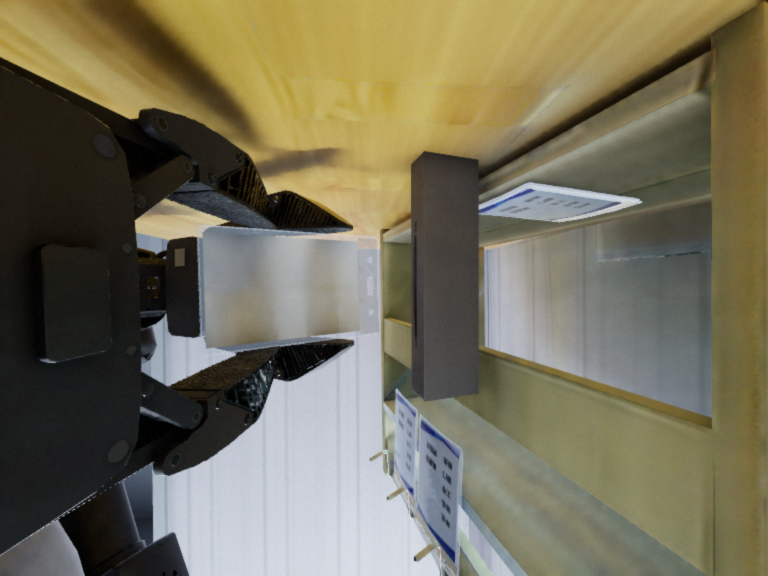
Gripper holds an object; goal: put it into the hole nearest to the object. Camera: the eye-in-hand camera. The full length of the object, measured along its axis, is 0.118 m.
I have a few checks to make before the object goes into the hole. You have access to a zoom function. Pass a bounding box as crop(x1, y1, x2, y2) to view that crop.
crop(170, 160, 470, 460)
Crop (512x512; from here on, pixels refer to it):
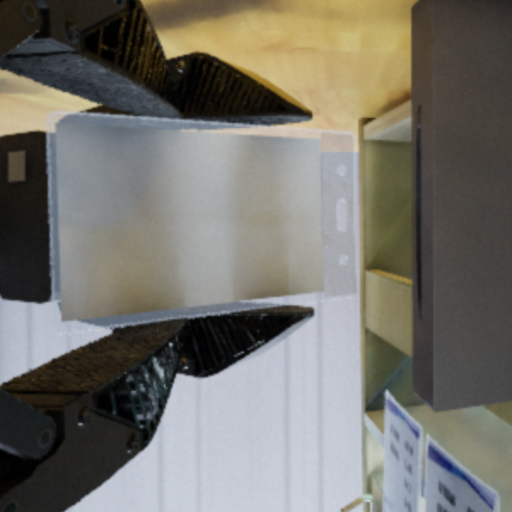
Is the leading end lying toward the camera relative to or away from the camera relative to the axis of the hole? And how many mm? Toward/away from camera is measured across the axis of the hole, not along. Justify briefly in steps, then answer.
Leading end at [356, 214], hole at [418, 212]
Gap along the axis ≈ 21.0 mm
Pushed straight in, it lands at [399, 214]
Its miss has a component of 19.3 px away from the camera
Scale that way ≈ 0.9 px/mm
Offset = 19.3 / 0.9 = 21.4 mm
Answer: Away, 21.4 mm
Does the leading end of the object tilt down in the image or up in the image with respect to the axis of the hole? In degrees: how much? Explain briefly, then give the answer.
Leading end at [356, 214]
50 mm back along its center line: [248, 217]
If it were straight, that would be at [243, 215]
The difference has a component of 2.3 px down in the image
At about 2.42 px/mm, that's 2.3 / 2.42 = 1.0 mm
Its tail end leans asin(1.0 / 50) = 1° that way, so its leading end points up in the image
Answer: Up, 1 degree
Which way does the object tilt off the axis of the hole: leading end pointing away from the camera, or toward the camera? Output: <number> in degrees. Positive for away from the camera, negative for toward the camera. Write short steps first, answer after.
If it were straight, the object would be seen about 72° from end-on
It's seen about 60° from end-on
Its tail end leans 72 - 60 = 12° toward the camera, so its leading end points away from the camera
Answer: 12
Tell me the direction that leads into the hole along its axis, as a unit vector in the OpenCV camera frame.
[0.95, -0.01, 0.32]
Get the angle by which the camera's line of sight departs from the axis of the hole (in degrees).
65 degrees
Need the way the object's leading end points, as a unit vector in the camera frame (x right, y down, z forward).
[0.86, -0.03, 0.51]
